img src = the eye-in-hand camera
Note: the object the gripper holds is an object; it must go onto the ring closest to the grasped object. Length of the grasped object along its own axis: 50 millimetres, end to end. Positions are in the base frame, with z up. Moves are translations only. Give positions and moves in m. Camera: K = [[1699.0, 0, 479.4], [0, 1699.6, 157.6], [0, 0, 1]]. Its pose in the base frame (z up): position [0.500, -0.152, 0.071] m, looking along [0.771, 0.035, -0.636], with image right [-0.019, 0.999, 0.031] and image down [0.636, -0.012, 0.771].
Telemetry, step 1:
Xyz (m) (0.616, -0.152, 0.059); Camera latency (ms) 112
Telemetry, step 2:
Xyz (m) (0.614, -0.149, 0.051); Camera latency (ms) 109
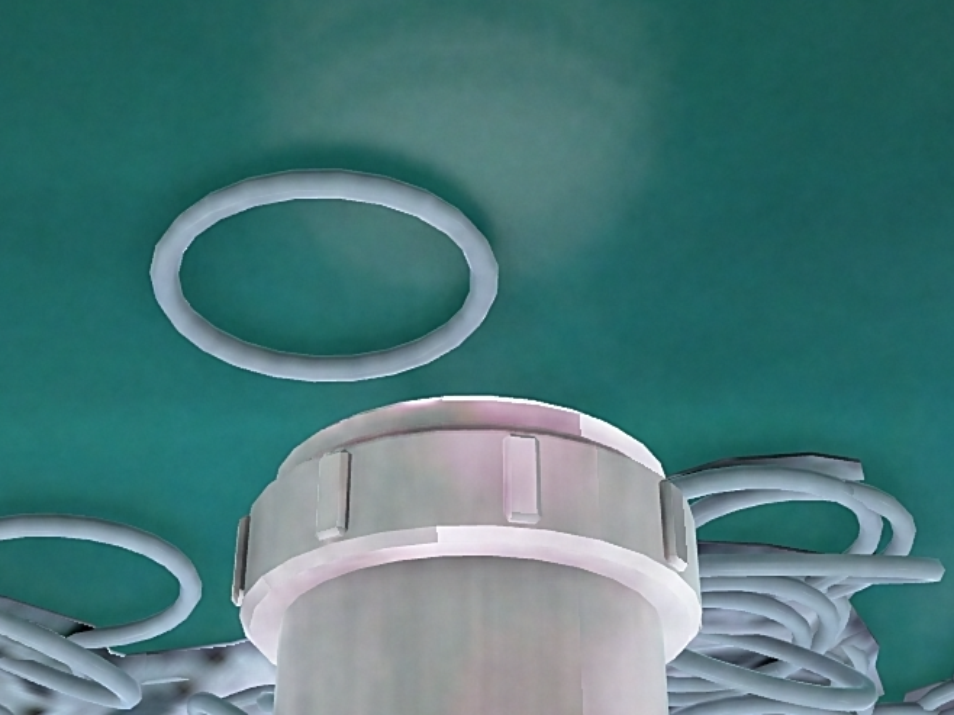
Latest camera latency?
109 ms

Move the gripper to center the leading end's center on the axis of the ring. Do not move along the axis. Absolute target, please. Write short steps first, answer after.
Now at (0.614, -0.149, 0.051)
Move by (-0.006, -0.010, 0.000)
x: 0.614 - 0.006 = 0.608
y: -0.149 - 0.010 = -0.159
z: 0.051 + 0.000 = 0.051
Final answer: (0.608, -0.159, 0.051)

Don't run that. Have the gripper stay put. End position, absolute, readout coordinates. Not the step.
(0.614, -0.149, 0.051)
